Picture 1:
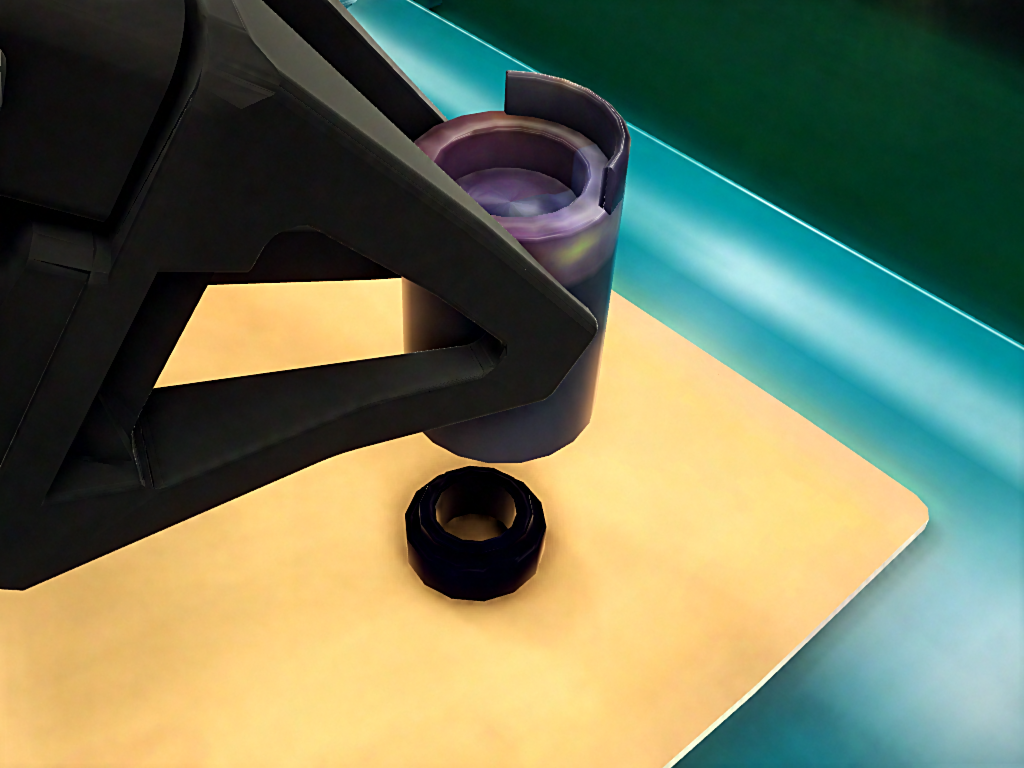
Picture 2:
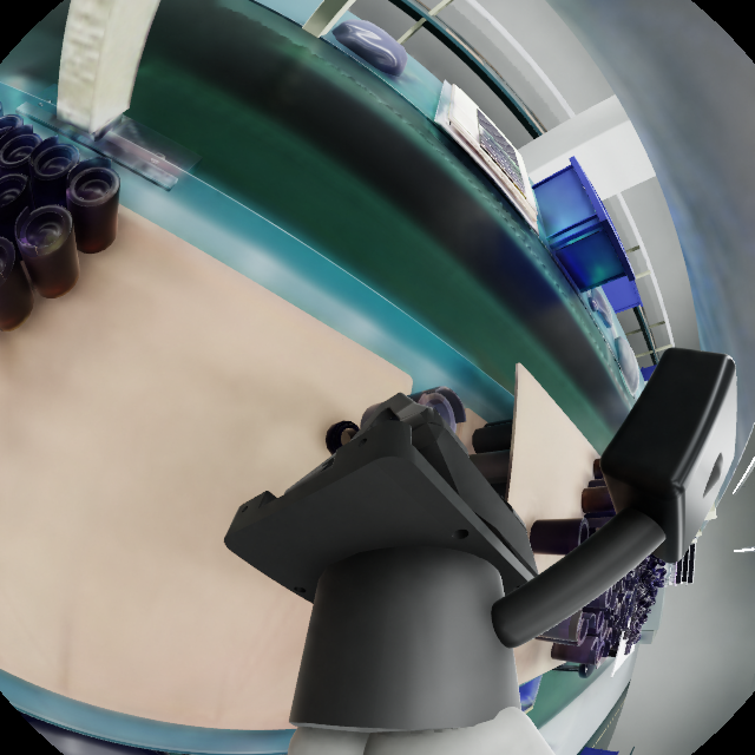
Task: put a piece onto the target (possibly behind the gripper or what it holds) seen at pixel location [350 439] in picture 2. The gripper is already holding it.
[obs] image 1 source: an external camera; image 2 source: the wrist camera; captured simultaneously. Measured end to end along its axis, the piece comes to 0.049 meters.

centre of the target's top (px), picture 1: x=475, y=507
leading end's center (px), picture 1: x=500, y=394
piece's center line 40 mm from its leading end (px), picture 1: x=511, y=188
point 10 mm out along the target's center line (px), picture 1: x=476, y=469
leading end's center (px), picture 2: x=380, y=430
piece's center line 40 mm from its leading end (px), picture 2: x=433, y=420
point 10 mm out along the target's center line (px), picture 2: x=360, y=437
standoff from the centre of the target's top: 26.7 mm
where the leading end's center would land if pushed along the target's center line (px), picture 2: x=354, y=435
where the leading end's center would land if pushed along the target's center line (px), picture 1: x=495, y=502

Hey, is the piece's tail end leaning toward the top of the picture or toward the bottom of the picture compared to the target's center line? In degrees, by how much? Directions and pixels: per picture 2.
down, 1°

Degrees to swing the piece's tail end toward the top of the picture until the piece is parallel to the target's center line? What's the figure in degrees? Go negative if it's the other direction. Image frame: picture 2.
1

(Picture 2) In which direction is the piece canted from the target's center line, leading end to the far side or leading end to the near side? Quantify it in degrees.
near side, 1°

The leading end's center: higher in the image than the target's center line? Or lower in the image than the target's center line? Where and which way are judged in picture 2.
higher

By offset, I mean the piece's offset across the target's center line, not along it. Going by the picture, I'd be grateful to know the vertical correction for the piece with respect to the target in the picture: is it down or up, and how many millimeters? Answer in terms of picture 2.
Down, 2.3 mm

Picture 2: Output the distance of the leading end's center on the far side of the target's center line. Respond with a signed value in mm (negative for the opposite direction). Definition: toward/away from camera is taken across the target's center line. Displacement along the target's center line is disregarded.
3.0

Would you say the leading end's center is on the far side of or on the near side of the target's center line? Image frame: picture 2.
far side

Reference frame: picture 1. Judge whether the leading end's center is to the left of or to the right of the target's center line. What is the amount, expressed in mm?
right, 3.5 mm
